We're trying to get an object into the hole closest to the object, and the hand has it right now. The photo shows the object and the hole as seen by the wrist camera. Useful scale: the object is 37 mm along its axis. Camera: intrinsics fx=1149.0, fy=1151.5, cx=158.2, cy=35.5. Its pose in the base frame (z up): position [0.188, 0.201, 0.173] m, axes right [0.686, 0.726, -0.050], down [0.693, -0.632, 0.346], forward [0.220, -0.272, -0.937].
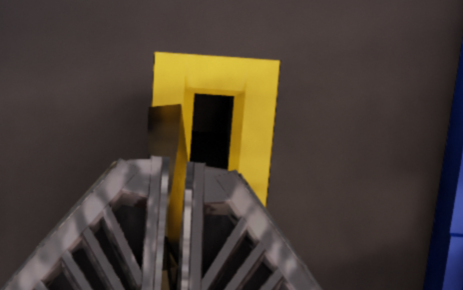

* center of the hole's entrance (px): (211, 139)
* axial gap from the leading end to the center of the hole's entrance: 12.7 mm
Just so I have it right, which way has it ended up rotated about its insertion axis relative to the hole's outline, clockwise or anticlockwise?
Anticlockwise
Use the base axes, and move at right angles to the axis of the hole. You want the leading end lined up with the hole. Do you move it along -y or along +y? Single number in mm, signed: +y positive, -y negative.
0.5
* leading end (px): (169, 144)
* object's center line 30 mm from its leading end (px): (165, 262)
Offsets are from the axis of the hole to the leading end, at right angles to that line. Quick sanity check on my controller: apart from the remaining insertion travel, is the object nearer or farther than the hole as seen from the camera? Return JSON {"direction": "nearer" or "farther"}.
{"direction": "nearer"}
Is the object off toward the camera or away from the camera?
toward the camera
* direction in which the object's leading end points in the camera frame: [0.02, -0.34, 0.94]
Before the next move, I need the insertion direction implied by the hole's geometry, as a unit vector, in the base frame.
[0.00, 0.00, -1.00]
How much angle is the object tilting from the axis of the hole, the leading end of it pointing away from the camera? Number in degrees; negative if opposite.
0
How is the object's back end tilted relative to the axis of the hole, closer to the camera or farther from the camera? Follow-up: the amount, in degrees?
0°
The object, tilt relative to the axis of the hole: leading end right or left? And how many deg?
left, 1°
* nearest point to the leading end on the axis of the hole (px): (210, 179)
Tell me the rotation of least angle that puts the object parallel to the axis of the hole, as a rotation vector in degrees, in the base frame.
[1, -1, 0]
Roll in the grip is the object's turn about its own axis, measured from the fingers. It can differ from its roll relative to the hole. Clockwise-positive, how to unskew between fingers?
+10°
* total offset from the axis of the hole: 7.5 mm
